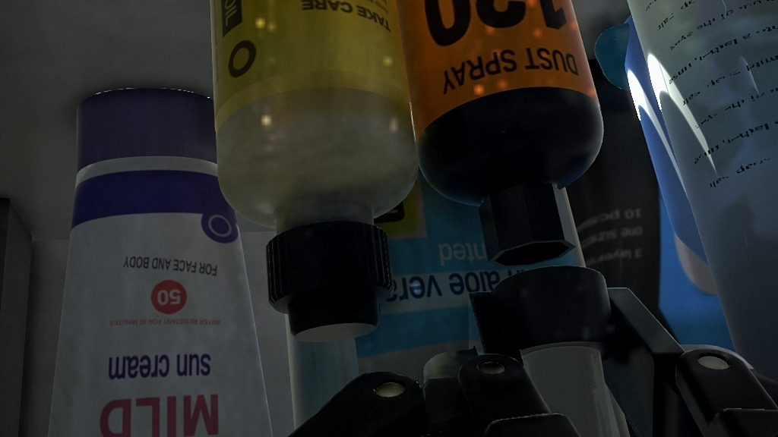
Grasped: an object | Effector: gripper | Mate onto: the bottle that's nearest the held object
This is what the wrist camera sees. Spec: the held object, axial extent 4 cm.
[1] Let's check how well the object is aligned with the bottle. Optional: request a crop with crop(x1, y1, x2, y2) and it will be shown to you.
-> crop(400, 117, 720, 437)
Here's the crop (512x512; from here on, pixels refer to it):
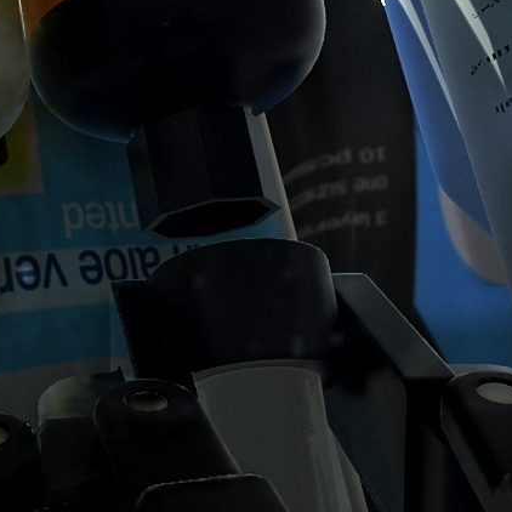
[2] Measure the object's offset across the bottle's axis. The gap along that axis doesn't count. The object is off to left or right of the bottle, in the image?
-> Right
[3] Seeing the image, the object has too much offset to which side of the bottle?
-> The right
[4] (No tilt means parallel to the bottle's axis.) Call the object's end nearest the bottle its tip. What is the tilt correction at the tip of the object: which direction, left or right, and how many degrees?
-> Left, 3°
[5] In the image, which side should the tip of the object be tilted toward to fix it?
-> Left
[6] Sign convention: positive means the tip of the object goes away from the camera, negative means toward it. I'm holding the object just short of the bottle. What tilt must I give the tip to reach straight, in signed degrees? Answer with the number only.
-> -7
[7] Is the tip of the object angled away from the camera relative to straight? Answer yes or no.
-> yes
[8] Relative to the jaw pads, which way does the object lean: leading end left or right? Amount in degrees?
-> left, 1°
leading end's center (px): (236, 270)
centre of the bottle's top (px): (211, 220)
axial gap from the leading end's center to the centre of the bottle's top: 8.2 mm
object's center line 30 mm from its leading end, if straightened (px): (282, 480)
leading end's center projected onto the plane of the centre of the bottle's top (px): (224, 217)
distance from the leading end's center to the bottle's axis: 2.0 mm
